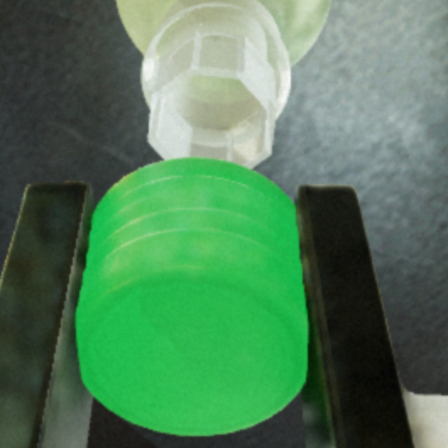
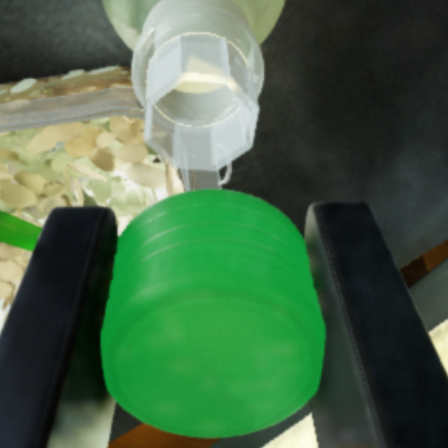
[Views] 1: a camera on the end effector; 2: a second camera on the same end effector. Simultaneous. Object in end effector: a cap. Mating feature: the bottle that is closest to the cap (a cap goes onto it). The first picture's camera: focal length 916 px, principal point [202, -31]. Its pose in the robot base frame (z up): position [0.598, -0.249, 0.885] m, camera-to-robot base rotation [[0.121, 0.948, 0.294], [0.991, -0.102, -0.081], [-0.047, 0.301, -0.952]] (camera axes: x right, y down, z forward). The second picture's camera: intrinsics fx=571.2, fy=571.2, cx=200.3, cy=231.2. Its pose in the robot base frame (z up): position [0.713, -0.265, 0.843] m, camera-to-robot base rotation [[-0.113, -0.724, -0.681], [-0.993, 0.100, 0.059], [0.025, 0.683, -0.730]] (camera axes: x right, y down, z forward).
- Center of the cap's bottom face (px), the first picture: [197, 234]
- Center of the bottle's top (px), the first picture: [211, 125]
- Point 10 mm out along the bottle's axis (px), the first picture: [209, 158]
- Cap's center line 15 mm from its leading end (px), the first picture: [192, 336]
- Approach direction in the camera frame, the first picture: [0.05, -0.30, 0.95]
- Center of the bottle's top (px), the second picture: [200, 125]
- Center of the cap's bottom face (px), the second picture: [209, 266]
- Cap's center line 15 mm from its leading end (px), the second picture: [213, 350]
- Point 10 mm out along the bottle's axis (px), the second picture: [201, 160]
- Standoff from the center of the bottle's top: 31 mm
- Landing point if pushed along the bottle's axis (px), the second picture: [202, 133]
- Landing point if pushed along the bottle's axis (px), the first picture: [208, 115]
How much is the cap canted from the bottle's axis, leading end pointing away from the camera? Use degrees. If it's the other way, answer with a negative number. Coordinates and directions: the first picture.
-9
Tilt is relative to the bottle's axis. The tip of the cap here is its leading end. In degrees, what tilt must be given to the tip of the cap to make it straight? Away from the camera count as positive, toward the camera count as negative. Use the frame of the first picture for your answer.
+9°
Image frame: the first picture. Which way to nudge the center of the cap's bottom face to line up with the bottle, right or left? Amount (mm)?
Right, 1 mm
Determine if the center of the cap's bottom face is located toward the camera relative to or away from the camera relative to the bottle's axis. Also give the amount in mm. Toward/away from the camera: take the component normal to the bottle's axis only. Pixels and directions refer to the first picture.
Toward, 2 mm
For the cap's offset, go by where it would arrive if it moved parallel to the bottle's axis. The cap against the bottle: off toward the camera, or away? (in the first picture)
toward the camera
